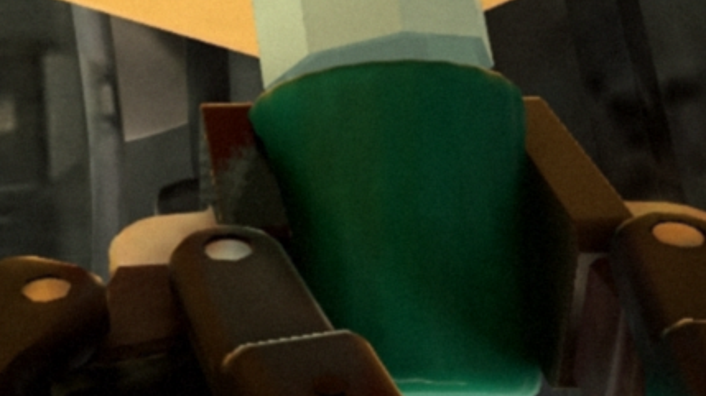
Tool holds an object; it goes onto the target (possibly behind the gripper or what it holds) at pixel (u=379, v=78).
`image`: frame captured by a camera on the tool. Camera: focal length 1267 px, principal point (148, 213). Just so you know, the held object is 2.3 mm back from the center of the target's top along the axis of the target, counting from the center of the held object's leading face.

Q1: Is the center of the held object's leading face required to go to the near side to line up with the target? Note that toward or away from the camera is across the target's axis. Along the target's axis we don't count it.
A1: Yes

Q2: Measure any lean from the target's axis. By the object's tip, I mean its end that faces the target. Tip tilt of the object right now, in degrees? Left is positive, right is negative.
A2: -6°

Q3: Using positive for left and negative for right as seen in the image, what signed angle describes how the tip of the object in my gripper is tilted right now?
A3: -6°
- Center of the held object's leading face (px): (382, 102)
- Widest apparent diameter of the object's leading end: 276 px
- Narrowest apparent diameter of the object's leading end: 85 px
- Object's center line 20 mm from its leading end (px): (390, 255)
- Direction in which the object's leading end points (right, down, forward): [-0.01, -0.97, 0.23]
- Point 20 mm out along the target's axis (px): (405, 230)
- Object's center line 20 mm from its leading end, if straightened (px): (408, 253)
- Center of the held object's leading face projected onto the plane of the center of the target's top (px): (379, 85)
